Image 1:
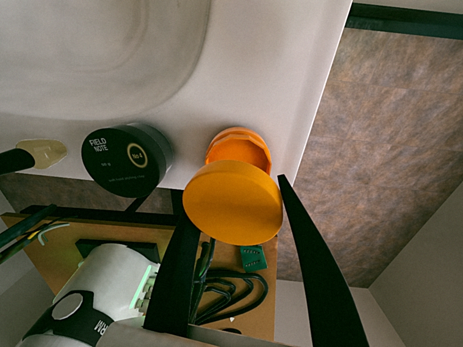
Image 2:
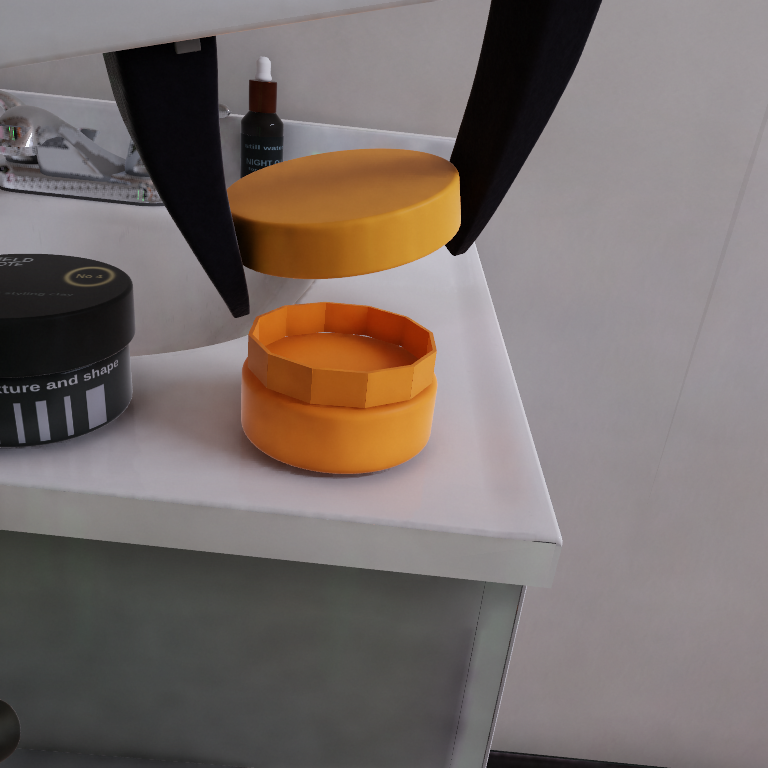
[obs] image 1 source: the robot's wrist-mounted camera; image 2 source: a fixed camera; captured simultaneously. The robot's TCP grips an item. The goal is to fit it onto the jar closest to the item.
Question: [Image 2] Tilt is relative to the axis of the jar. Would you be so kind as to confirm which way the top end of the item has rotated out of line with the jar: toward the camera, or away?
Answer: Toward
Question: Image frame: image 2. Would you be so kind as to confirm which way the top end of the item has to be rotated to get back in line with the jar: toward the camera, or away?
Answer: Away
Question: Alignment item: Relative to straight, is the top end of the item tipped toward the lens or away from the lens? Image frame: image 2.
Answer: The top end is tipped 7.3° toward the lens.
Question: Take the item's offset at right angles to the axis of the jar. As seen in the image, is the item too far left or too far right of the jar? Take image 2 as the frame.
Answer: Too far left
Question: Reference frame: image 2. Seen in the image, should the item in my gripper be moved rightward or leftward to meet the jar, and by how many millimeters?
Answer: Rightward, 2.1 mm
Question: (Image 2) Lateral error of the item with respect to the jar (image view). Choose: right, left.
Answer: Left
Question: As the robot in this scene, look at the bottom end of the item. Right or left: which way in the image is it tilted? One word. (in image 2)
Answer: right
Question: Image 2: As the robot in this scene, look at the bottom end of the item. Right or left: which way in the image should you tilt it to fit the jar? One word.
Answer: left
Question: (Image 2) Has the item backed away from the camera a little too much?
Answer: No
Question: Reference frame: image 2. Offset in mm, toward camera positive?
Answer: 7.8 mm
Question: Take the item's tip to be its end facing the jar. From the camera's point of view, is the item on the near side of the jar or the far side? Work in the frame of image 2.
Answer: The near side.
